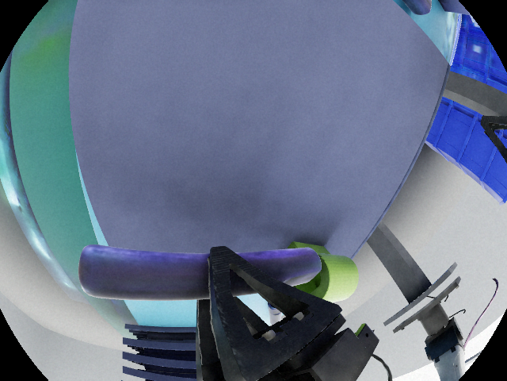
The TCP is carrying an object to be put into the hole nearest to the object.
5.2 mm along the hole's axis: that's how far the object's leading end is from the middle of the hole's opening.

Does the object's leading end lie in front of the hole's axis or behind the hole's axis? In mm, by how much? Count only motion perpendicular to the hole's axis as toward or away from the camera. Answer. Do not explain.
in front, 5.2 mm
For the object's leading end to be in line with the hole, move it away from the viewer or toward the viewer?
away
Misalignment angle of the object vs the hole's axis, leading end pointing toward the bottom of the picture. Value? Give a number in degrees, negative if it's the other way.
-10
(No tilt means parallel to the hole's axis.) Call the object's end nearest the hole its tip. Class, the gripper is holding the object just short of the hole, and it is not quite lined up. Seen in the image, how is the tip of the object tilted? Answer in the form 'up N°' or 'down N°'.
up 10°
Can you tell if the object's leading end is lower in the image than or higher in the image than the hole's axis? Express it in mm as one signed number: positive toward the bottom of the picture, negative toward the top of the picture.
-14.2
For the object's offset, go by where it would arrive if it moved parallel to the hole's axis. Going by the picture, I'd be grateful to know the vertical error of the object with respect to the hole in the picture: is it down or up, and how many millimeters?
Up, 14.2 mm
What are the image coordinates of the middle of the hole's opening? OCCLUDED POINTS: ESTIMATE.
[306, 279]
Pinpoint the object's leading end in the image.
[308, 264]
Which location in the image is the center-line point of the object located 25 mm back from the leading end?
[288, 268]
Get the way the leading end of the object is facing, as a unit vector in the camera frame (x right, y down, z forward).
[0.85, 0.13, 0.51]
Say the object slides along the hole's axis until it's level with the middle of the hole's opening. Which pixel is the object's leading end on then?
[311, 265]
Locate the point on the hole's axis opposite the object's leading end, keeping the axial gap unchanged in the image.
[303, 279]
